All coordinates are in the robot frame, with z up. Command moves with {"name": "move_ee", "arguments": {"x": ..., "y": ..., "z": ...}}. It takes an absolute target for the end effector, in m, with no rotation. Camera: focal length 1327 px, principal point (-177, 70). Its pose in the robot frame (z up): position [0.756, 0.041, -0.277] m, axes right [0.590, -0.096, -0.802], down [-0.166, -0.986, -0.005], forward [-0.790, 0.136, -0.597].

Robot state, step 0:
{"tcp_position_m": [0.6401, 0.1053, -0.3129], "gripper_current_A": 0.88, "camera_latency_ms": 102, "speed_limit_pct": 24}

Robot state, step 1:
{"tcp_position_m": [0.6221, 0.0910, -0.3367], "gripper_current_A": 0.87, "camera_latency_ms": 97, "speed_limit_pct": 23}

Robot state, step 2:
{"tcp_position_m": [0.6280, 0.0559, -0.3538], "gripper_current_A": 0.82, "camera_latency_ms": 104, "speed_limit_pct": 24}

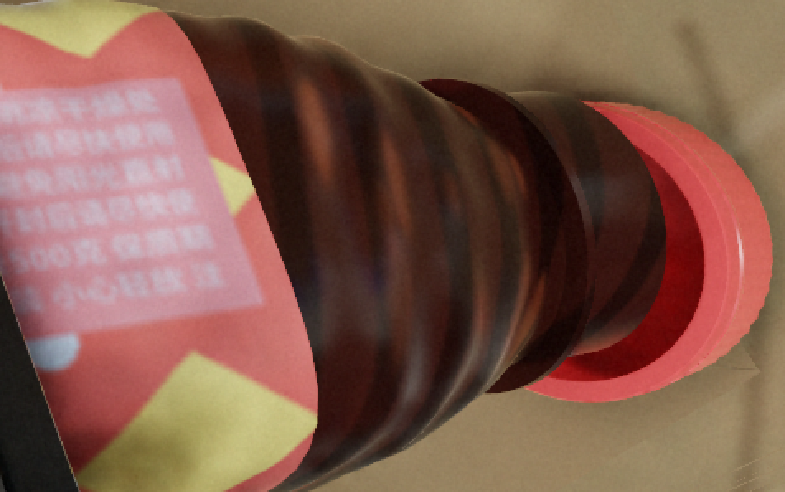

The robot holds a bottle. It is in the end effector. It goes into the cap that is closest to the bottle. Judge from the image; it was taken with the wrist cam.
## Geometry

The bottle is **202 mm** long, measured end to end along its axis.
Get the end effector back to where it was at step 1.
{"name": "move_ee", "arguments": {"x": 0.6221, "y": 0.0910, "z": -0.3367}}

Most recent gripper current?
0.82 A

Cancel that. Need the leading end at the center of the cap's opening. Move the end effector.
{"name": "move_ee", "arguments": {"x": 0.6257, "y": 0.0517, "z": -0.3611}}

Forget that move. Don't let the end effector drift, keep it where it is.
{"name": "move_ee", "arguments": {"x": 0.6280, "y": 0.0559, "z": -0.3538}}
